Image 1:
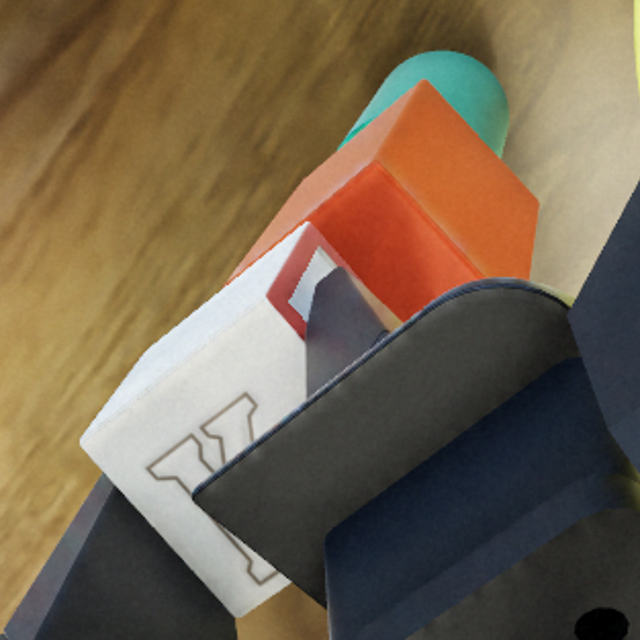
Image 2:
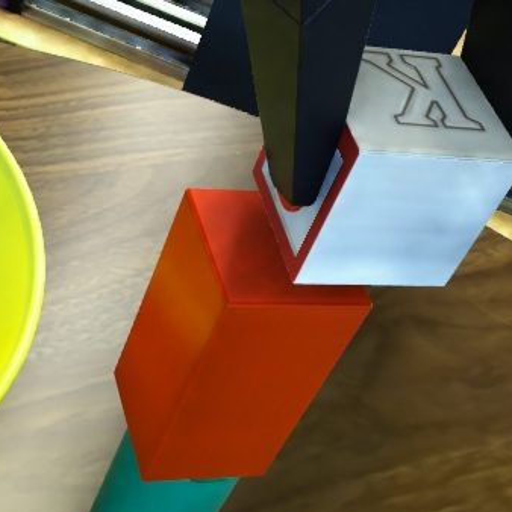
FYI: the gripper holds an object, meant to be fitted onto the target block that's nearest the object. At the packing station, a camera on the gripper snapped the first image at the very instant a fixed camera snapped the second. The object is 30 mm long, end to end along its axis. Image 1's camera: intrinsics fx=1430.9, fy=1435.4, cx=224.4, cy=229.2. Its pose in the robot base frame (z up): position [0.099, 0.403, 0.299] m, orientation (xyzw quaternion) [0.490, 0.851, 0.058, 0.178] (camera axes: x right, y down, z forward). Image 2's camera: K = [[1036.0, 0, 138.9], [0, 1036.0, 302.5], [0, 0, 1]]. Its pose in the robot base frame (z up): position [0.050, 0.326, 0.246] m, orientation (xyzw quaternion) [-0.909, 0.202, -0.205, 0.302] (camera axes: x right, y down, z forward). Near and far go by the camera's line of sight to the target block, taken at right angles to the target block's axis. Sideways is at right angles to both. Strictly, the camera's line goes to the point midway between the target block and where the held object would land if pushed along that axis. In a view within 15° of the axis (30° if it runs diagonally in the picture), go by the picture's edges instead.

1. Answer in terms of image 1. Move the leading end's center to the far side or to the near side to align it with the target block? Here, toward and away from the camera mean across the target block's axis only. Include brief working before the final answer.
Image 1: leading end at (295, 366), target block at (367, 308)
Image 2: leading end at (345, 228), target block at (279, 244)
Let g be the gap along the axis, d the offset away from image 1's camera, and s the offset to the right in image 1
s ≈ -5.0 mm
In image 1 it looks 11.0 mm out along the axis: 0.36 g + 0.93 d + 0.03 s = 11.0
In image 2 it looks 7.9 mm out along the axis: 0.75 g + 0.56 d + 0.34 s = 7.9
Solving: g = 5.4 mm, d = 9.9 mm
Answer: Near side

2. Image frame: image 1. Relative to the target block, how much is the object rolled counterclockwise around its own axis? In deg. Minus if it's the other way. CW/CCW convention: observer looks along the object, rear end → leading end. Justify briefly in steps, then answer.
Across its leading end, its midline runs from (225, 286) to (364, 446)
Matched to the target block, that would run from (223, 287) to (366, 444)
So it's rolled about 1° clockwise
Answer: -1

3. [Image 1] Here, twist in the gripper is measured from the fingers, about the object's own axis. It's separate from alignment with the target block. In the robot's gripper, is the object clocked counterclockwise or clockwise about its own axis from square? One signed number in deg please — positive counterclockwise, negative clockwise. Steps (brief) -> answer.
Across its leading end, its midline runs from (225, 286) to (364, 446)
Square in the fingers, that would run from (223, 287) to (366, 445)
So it's rolled about 1° clockwise
Answer: -1
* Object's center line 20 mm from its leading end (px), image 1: (265, 428)
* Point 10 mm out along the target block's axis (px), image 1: (355, 334)
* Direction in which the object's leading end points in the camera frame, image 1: [0.22, -0.28, 0.93]
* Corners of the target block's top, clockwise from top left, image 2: (185, 184), (325, 189), (376, 306), (225, 306)
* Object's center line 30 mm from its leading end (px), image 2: (414, 99)
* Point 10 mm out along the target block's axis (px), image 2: (298, 206)
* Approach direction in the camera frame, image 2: [-0.25, 0.63, 0.73]
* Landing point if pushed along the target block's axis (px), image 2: (333, 248)
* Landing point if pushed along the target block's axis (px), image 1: (303, 352)

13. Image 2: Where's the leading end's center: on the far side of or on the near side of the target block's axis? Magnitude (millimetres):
Far side, 6.2 mm

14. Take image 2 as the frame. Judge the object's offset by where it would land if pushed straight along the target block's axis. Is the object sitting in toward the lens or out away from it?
out
